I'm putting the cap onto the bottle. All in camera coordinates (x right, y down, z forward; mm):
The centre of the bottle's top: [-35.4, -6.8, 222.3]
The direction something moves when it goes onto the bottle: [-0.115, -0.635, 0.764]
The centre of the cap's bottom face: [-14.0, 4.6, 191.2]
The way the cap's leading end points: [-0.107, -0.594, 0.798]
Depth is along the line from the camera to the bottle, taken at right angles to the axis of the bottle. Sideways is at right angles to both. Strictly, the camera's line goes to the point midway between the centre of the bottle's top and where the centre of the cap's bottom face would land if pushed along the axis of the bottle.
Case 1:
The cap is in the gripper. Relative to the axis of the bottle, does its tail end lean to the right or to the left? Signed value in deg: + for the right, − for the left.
-0.6
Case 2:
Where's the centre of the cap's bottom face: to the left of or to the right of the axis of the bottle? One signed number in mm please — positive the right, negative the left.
17.2
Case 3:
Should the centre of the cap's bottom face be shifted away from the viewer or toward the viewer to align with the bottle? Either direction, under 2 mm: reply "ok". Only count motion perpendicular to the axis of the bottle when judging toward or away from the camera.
away
